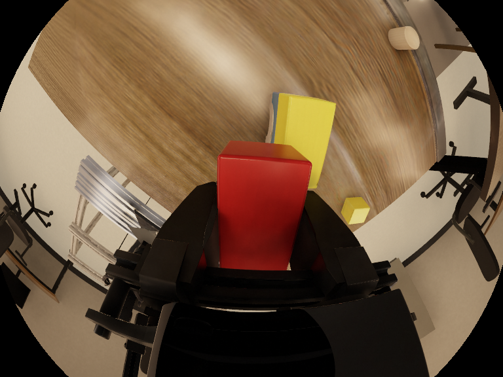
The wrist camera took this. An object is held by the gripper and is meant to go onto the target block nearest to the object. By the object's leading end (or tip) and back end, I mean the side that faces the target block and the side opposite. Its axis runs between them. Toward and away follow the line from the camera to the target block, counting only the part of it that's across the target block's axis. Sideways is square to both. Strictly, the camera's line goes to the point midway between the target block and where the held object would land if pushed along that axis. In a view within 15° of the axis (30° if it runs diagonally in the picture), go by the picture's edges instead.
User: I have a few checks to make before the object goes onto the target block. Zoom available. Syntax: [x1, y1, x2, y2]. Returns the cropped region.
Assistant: [90, 10, 380, 300]
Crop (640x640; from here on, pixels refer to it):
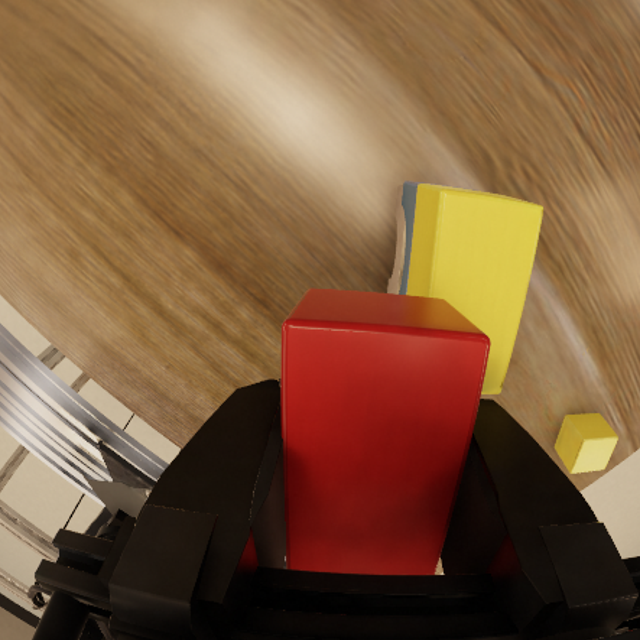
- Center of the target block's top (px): [478, 304]
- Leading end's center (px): [366, 420]
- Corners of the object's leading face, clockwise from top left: [305, 287], [448, 298], [411, 519], [301, 514]
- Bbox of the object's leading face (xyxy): [301, 287, 448, 519]
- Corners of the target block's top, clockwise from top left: [440, 187], [546, 206], [502, 397], [412, 395]
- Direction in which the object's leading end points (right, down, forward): [-0.01, -0.40, 0.92]
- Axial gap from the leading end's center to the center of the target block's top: 24 mm
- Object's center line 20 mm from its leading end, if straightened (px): [372, 479]
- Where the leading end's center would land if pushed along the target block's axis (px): [360, 371]
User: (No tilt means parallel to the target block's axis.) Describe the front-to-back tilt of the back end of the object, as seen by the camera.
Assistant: Leaning toward the camera
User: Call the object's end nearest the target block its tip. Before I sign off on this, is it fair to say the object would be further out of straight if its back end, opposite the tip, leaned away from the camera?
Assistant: No
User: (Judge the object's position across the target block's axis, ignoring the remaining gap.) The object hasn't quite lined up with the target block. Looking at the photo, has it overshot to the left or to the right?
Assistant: It has overshot to the left.
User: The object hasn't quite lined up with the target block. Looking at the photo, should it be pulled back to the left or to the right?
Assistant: It should be pulled back to the right.
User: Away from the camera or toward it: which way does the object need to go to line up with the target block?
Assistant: toward
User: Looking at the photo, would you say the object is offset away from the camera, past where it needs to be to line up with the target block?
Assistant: Yes
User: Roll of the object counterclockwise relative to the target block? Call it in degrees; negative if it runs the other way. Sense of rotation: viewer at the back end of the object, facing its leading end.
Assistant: -0.9
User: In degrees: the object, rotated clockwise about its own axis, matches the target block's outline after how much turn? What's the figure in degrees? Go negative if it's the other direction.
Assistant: -0.9
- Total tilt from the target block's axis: 9.3 degrees
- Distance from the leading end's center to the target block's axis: 39 mm
